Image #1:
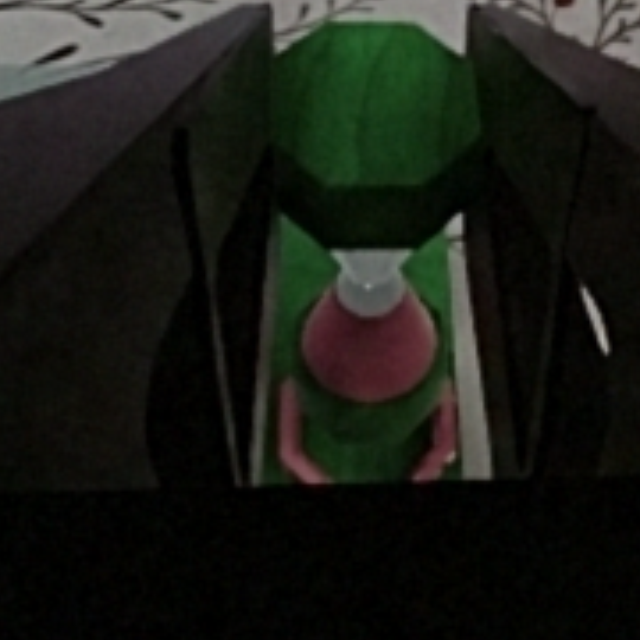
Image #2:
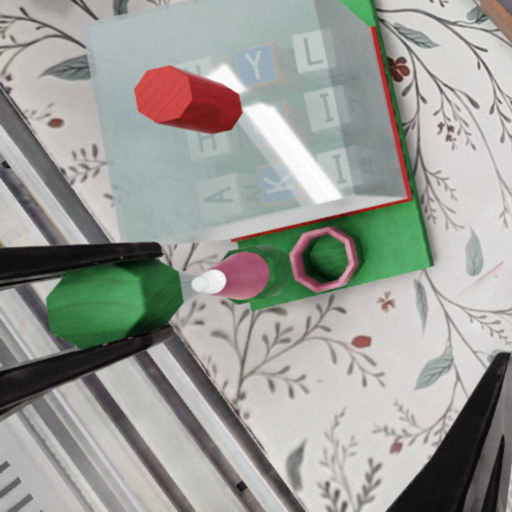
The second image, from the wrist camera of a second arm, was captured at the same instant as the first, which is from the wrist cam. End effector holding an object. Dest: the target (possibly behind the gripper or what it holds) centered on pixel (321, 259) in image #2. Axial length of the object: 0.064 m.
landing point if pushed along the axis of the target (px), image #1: (366, 429)
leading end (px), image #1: (369, 377)
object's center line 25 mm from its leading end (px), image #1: (370, 294)
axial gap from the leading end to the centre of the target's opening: 32.7 mm
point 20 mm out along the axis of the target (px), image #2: (292, 266)
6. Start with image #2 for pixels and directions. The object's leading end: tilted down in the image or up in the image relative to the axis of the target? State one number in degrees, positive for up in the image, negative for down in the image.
-1
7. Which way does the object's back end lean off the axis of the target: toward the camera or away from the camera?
toward
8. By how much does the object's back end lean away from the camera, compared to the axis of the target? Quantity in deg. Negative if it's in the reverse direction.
-8
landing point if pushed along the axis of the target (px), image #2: (317, 260)
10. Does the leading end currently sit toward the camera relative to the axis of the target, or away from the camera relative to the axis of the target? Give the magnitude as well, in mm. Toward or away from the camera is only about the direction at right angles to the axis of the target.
away, 2.3 mm
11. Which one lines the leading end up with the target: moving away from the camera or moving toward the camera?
toward
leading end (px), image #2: (264, 271)
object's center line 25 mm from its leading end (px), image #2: (217, 280)
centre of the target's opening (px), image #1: (367, 417)
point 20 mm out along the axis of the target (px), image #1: (369, 386)
